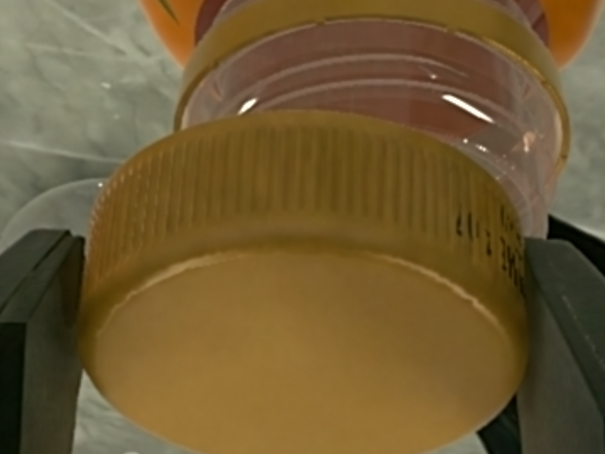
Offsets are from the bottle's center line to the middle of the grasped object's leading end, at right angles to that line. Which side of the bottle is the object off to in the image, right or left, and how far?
Left, 6.1 mm
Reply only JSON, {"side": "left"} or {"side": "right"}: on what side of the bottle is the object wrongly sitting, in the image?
{"side": "left"}
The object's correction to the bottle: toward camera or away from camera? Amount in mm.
Away from camera, 4.1 mm.
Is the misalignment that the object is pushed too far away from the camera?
No
